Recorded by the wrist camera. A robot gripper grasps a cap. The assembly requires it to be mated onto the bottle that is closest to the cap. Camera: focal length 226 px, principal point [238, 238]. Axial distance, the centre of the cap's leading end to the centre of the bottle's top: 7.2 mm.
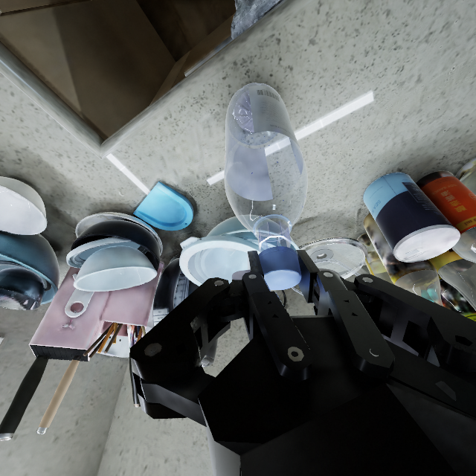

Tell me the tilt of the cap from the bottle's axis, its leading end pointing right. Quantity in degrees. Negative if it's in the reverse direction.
0
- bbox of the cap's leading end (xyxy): [256, 246, 297, 269]
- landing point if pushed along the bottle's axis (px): [275, 250]
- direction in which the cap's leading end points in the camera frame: [-0.02, -0.77, 0.64]
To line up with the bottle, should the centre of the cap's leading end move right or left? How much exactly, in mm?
0.1 mm left
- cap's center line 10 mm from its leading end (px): [278, 270]
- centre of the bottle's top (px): [274, 246]
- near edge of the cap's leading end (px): [274, 246]
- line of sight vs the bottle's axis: 52°
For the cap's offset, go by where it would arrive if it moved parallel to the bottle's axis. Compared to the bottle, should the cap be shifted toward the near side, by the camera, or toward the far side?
Toward the near side, 5.6 mm.
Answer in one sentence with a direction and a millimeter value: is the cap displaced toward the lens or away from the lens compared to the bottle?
It is displaced 5.6 mm away from the lens.
